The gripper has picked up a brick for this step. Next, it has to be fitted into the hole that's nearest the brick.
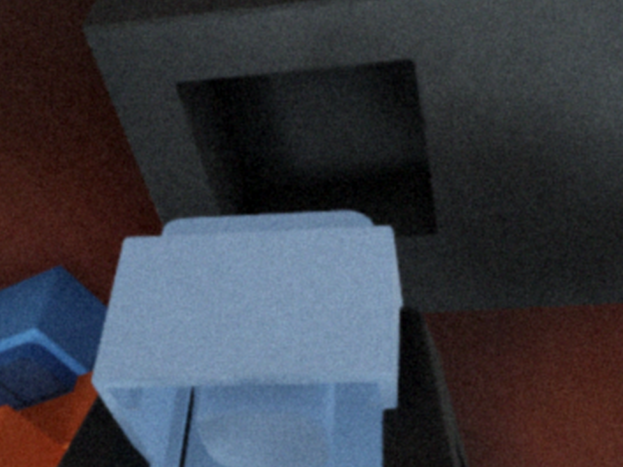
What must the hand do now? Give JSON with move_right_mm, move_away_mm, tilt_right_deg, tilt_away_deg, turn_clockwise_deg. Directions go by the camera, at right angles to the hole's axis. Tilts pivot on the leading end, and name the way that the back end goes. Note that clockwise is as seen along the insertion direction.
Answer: {"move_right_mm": 2.1, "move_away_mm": 0.8, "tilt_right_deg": -3, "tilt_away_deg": -7, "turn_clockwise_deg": -3}
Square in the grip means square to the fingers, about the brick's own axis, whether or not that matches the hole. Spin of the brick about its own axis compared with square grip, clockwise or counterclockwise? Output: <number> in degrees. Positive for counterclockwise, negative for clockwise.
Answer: -7
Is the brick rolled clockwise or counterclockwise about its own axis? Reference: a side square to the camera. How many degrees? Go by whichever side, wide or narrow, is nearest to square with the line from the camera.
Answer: counterclockwise, 13 degrees
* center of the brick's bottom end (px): [281, 274]
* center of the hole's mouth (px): [313, 162]
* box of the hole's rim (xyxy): [174, 58, 438, 248]
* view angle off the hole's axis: 41 degrees
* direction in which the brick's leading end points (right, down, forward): [0.05, -0.77, 0.64]
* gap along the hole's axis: 24 mm
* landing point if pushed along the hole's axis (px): [300, 156]
